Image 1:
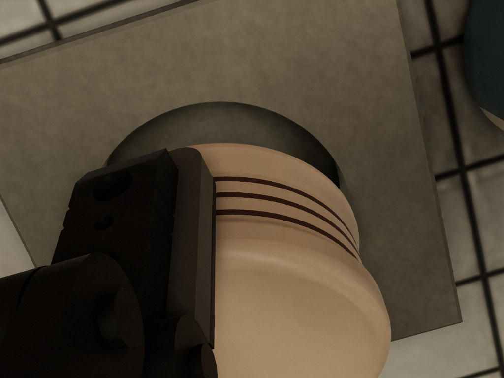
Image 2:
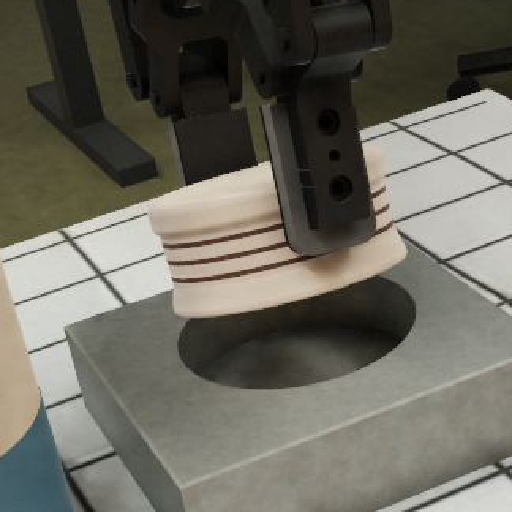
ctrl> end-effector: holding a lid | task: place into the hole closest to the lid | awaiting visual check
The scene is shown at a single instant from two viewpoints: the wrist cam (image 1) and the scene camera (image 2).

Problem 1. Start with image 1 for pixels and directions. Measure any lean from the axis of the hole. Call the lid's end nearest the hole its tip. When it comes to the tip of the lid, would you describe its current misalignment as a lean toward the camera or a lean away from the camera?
Toward
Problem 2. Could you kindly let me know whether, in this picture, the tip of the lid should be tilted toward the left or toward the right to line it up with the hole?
The tip should be tilted toward the right.
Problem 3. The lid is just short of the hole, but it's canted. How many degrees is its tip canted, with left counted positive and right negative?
+4°
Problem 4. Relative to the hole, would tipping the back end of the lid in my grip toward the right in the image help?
No
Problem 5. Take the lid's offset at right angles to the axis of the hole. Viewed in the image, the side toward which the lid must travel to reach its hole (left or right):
Right
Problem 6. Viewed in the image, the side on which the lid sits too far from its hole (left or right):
Left
